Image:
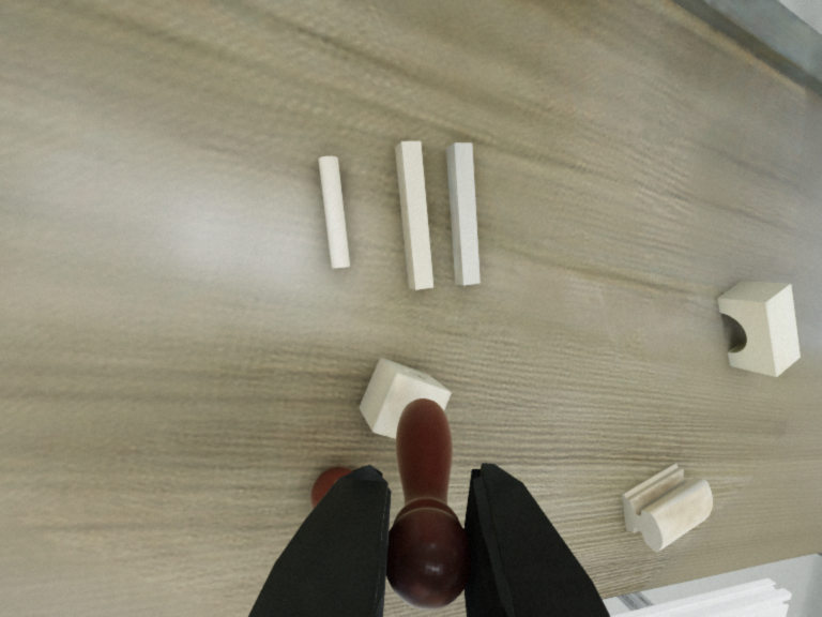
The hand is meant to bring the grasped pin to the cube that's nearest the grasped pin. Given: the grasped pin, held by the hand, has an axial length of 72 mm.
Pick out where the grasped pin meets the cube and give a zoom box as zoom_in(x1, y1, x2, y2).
zoom_in(280, 220, 620, 560)
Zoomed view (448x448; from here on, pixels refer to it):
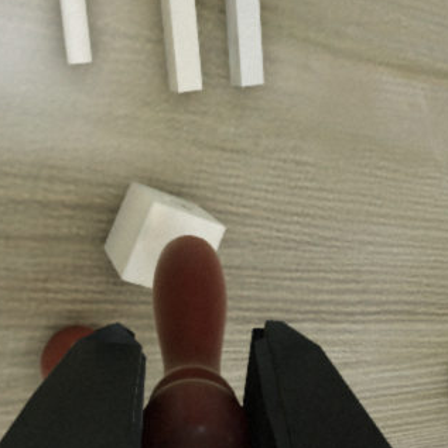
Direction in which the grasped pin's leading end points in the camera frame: [0.02, -0.14, 0.99]
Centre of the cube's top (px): (176, 253)

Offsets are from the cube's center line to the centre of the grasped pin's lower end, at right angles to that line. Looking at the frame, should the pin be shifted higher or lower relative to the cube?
Lower

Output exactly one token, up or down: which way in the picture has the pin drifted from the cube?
up
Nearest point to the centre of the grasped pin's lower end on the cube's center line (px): (208, 288)
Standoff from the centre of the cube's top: 26 mm
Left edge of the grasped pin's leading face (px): (158, 261)

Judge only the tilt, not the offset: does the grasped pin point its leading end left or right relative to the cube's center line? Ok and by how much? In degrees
21° right

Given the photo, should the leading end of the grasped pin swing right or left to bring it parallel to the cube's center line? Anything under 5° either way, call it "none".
Left
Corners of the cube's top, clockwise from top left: (155, 201), (228, 227), (196, 302), (121, 281)
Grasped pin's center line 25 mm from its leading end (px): (190, 308)
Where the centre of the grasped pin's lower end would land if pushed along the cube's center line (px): (158, 230)
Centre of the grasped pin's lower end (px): (188, 262)
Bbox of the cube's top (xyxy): [121, 201, 228, 302]
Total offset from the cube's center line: 11 mm
